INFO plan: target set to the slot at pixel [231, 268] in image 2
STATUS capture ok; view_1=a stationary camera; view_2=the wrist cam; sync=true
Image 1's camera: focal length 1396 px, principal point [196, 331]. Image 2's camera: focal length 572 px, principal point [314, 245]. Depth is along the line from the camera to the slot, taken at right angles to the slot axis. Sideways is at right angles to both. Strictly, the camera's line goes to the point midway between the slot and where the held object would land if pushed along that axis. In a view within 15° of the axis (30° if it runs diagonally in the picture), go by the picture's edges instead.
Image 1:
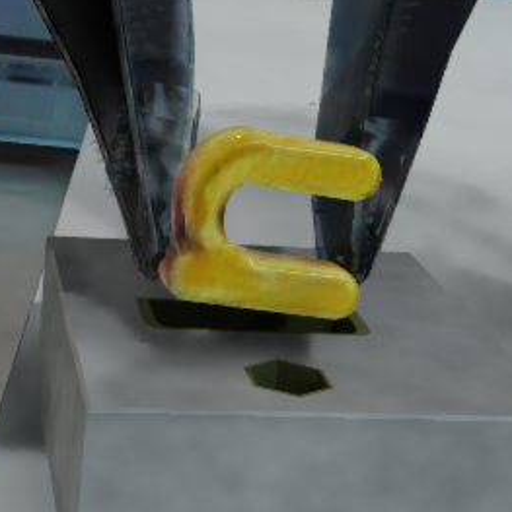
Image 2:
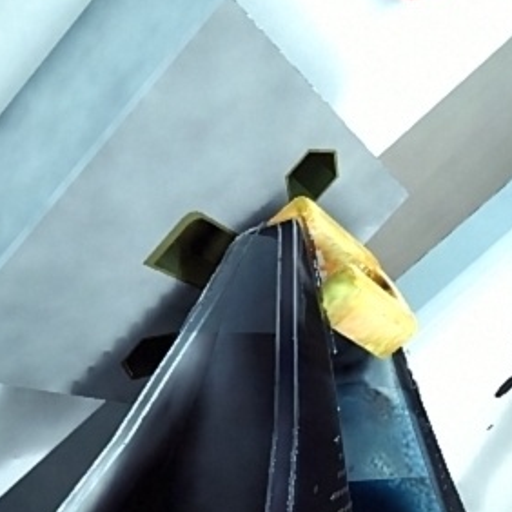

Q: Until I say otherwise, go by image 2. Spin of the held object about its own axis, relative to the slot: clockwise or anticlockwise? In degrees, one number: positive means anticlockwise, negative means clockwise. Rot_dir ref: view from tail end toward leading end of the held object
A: -1

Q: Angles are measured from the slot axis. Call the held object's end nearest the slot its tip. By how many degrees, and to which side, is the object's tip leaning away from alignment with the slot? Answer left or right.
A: 8 degrees, right
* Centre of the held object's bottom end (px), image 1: [254, 306]
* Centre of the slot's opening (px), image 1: [253, 316]
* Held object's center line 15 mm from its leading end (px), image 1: [277, 186]
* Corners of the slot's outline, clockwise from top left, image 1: [147, 299], [340, 306], [361, 333], [158, 327]
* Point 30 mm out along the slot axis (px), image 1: [281, 95]
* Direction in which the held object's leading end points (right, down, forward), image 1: [-0.17, 0.96, 0.22]
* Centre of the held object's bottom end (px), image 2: [321, 235]
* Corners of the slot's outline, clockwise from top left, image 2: [196, 214], [294, 271], [258, 311], [152, 265]
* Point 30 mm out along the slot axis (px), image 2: [334, 402]
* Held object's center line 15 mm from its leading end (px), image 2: [364, 300]
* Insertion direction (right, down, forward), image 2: [-0.55, -0.58, 0.60]
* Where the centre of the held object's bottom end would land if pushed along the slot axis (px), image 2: [299, 213]
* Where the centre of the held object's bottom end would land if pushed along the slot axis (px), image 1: [248, 356]
